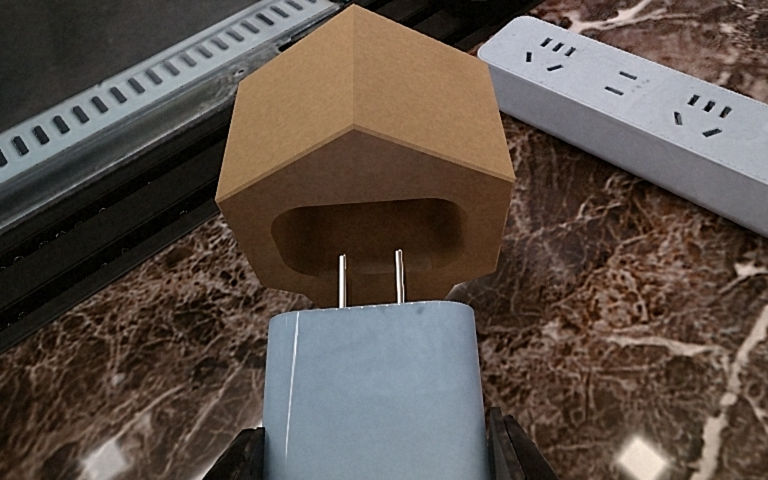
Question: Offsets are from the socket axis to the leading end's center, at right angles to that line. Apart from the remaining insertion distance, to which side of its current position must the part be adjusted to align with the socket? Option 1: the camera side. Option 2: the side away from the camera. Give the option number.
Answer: 1
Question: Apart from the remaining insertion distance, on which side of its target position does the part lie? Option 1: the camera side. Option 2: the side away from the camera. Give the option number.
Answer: 2
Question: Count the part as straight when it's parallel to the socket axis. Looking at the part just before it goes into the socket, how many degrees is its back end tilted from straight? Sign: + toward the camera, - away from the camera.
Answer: -11°
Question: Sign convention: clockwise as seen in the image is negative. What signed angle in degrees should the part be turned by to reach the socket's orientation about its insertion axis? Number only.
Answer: -7
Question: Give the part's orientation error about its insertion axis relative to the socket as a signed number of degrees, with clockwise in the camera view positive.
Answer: -7°
